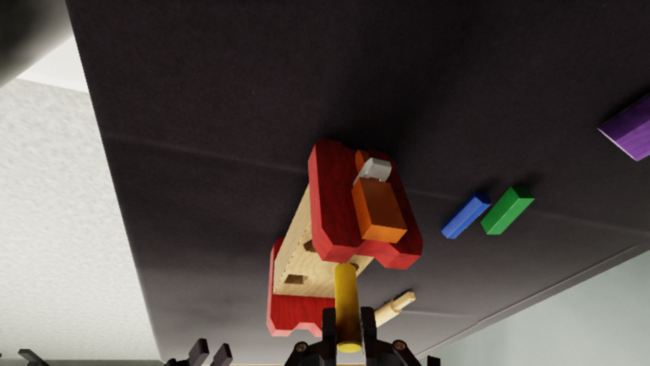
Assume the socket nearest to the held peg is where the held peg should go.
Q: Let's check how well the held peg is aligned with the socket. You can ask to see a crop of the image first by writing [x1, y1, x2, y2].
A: [280, 226, 420, 366]
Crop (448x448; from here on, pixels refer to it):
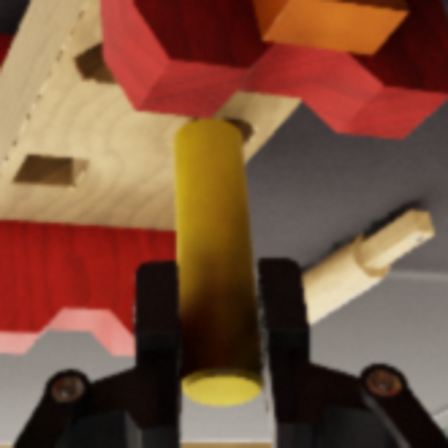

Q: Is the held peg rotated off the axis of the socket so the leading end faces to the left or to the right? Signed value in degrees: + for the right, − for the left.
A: 4

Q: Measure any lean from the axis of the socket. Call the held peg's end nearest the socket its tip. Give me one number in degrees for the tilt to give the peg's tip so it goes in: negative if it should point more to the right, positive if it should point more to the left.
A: +4°

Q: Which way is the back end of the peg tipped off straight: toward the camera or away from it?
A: The back end is tipped toward the camera.

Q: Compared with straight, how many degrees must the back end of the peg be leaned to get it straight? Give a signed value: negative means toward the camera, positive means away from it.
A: +7°

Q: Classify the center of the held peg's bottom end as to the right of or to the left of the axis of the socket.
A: Left

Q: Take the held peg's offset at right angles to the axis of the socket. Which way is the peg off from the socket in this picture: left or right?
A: left
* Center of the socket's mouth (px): (220, 135)
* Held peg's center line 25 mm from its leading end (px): (213, 239)
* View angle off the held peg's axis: 57 deg
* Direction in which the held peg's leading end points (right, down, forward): [0.00, -0.64, 0.77]
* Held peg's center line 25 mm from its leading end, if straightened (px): (222, 245)
